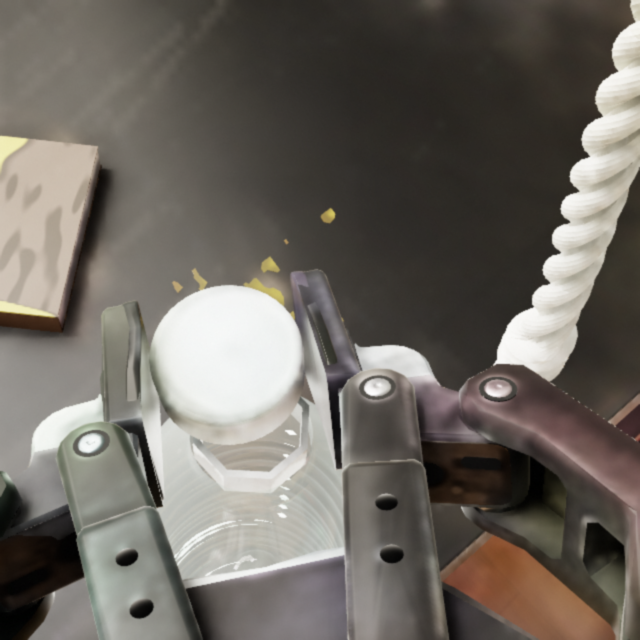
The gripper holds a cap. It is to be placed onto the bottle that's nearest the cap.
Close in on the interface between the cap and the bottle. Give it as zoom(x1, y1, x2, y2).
zoom(80, 240, 440, 600)
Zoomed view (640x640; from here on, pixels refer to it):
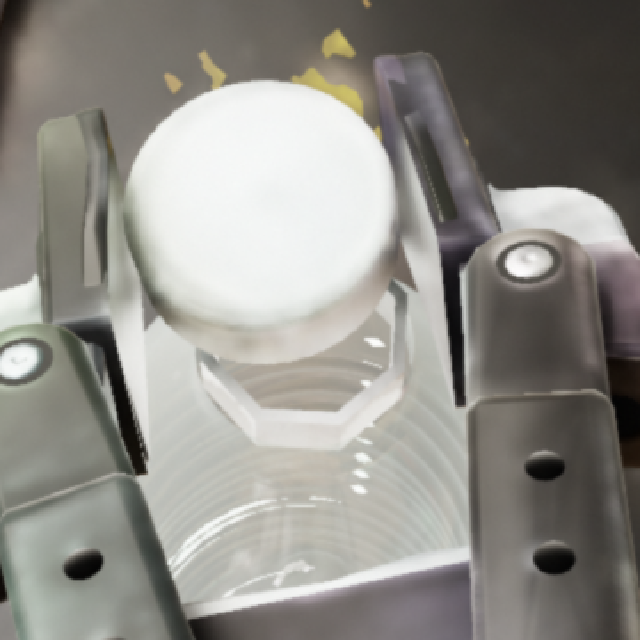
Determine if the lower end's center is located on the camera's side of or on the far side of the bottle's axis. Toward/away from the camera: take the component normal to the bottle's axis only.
far side
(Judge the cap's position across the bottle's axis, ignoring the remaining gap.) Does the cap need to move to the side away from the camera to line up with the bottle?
No
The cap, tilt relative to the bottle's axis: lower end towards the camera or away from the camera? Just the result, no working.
away
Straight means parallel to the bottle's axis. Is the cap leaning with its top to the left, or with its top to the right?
Top to the left
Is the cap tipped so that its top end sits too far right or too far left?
left
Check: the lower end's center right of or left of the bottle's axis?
left
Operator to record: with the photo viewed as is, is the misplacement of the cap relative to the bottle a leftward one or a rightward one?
Leftward
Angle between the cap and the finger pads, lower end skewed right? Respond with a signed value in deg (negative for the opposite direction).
1
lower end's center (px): (268,240)
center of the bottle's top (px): (305,326)
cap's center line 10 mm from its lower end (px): (260,203)
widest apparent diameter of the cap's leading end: 264 px
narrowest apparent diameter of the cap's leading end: 239 px
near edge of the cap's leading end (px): (268,365)
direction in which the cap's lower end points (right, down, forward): [0.01, 0.44, 0.90]
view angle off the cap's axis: 24°
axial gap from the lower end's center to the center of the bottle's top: 3 mm
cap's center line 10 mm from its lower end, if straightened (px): (267,199)
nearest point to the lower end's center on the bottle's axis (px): (305,314)
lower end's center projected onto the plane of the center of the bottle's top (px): (268,252)
